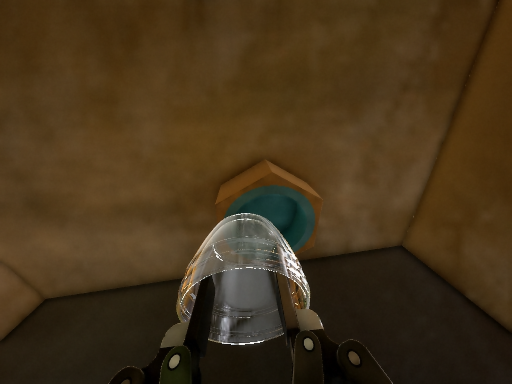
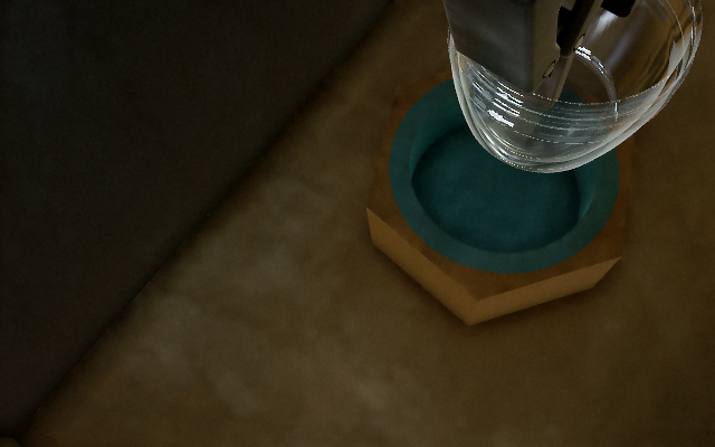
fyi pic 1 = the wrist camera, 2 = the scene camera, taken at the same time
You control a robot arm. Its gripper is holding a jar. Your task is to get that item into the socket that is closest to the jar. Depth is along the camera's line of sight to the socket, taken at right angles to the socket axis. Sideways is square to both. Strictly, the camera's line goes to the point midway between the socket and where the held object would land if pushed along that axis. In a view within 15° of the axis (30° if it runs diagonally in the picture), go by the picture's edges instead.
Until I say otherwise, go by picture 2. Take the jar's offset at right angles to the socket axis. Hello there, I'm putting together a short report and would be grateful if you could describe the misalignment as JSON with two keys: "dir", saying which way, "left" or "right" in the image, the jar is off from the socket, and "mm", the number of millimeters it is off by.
{"dir": "right", "mm": 8}

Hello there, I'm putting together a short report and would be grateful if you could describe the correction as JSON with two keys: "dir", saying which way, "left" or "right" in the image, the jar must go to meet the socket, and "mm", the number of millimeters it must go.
{"dir": "left", "mm": 8}

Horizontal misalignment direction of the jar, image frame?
right

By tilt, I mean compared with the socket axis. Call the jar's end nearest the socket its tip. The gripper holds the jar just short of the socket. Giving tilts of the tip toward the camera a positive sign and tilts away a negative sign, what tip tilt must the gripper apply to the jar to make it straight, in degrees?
-2°

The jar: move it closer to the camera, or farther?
Closer

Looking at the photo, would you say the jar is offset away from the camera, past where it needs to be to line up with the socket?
Yes
